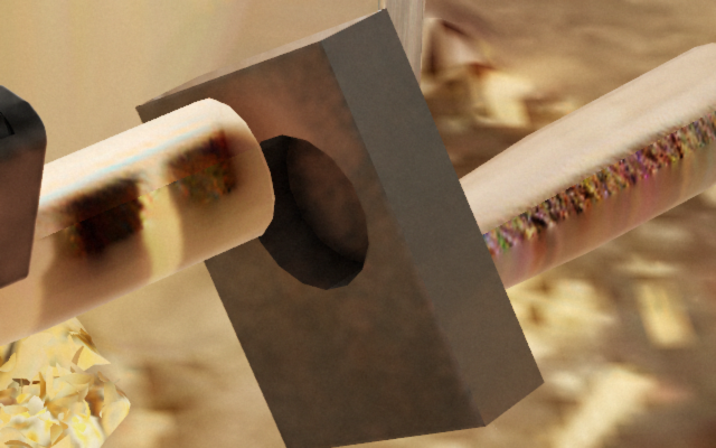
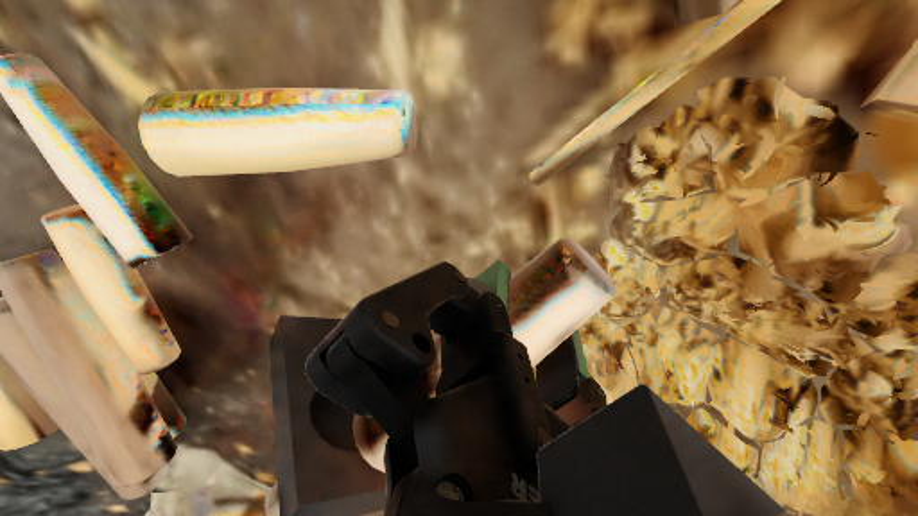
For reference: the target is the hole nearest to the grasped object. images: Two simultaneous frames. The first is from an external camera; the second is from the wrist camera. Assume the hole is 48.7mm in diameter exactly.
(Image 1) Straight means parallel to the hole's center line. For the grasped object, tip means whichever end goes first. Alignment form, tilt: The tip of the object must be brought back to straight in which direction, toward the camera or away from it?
The tip must be brought back 12° away from the camera.
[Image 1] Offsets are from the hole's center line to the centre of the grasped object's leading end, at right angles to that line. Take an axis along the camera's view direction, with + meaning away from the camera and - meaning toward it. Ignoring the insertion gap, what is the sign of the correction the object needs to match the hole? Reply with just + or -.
-
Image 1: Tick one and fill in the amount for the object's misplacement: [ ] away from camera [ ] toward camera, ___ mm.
Away from camera, 9.8 mm
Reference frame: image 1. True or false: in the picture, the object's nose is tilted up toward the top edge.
False
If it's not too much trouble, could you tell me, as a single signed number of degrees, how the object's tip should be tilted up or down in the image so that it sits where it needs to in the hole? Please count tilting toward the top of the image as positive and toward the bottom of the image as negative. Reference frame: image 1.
+5°
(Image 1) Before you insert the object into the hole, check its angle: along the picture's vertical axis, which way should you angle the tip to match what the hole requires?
Up
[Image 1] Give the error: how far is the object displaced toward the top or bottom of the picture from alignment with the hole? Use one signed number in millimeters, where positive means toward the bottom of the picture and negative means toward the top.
-22.3 mm
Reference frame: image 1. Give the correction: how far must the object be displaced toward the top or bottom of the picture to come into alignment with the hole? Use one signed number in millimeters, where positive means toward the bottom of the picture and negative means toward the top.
+22.3 mm
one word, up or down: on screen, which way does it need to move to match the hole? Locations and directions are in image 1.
down
